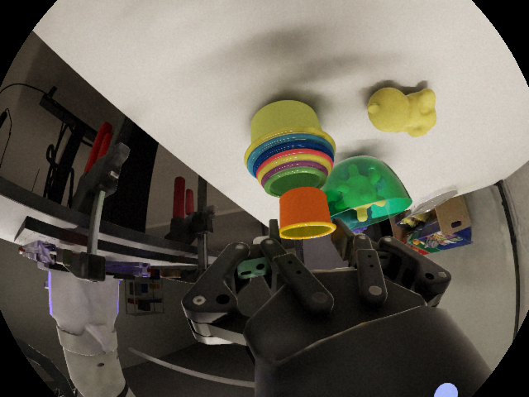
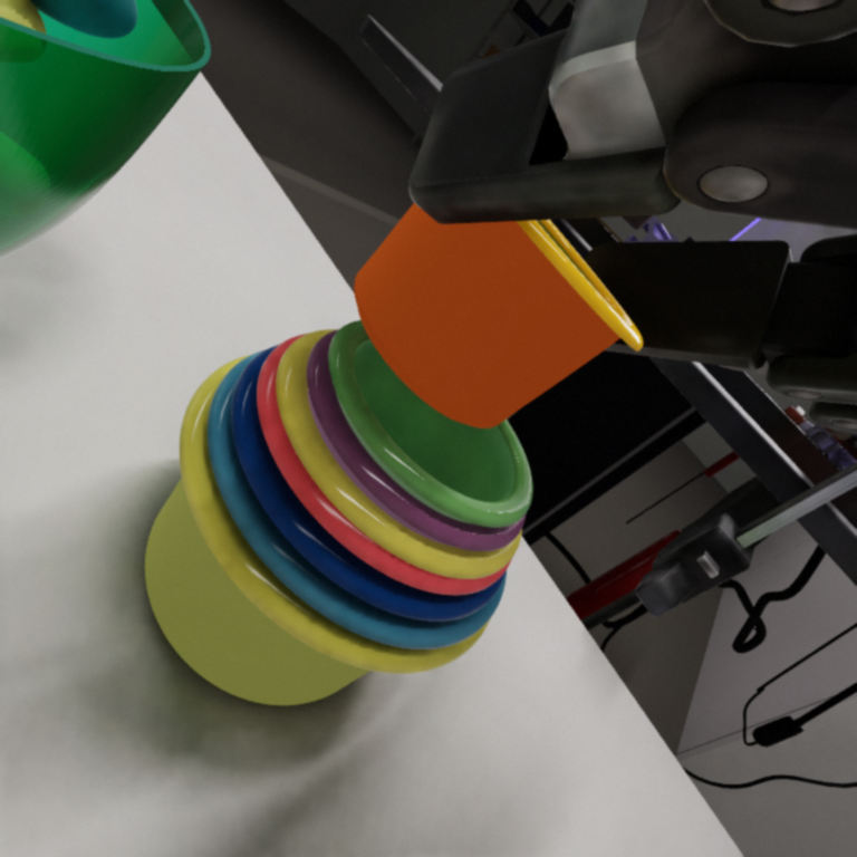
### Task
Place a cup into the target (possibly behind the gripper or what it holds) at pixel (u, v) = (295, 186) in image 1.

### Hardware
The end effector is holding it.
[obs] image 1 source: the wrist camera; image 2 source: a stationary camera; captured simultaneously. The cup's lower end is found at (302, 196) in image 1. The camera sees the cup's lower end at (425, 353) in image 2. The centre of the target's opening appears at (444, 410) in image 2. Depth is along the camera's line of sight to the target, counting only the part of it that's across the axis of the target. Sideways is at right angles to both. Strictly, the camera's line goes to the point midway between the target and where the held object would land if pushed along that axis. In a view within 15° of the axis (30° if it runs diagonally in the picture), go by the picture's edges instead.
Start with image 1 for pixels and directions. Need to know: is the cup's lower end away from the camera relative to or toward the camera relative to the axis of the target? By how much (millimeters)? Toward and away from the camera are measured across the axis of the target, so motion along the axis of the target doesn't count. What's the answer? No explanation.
Away, 10.3 mm
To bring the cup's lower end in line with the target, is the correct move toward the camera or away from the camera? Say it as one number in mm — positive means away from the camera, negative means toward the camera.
-10.3
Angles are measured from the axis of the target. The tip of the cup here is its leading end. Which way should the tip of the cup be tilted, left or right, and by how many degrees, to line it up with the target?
Left, 3 degrees
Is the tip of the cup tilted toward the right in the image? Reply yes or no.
yes
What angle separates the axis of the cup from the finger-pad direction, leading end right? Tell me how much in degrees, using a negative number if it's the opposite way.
-1
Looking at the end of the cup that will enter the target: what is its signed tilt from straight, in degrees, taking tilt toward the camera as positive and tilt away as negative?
-3°
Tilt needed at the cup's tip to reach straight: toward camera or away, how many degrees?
Toward, 3°
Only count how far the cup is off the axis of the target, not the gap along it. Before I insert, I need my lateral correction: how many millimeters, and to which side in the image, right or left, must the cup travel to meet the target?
4.2 mm, left
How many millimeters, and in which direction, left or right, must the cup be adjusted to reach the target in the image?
4.2 mm, left
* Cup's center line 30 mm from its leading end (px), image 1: (305, 228)
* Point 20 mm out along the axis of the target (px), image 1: (299, 208)
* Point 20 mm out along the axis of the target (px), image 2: (510, 345)
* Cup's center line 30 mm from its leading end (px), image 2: (538, 249)
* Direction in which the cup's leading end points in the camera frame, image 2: [-0.69, 0.58, 0.43]
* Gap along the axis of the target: 5.8 mm
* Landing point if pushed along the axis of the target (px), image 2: (408, 372)
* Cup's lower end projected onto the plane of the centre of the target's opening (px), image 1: (301, 190)
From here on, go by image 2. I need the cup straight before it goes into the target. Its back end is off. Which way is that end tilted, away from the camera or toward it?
Away from the camera.
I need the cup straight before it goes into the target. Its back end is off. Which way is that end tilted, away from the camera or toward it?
Away from the camera.
